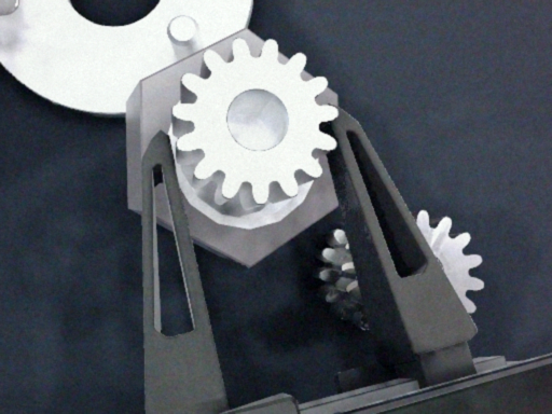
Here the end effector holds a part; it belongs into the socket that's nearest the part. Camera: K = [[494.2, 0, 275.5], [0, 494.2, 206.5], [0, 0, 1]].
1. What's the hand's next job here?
Swing the part's back end 8° toward the bottom of the picture and 10° away from the viewer, pivoting on its leading end. Shift the part 3.1 mm toward the bottom of the picture and 5.6 mm away from the viewer. Then push it straight in.
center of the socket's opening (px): (248, 148)
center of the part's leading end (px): (244, 139)
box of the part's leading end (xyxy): [172, 70, 312, 208]
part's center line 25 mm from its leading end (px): (257, 120)
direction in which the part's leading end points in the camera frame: [-0.19, 0.05, 0.98]
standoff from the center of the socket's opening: 14.2 mm
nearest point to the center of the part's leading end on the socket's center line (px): (264, 144)
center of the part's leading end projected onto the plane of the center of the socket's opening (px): (230, 143)
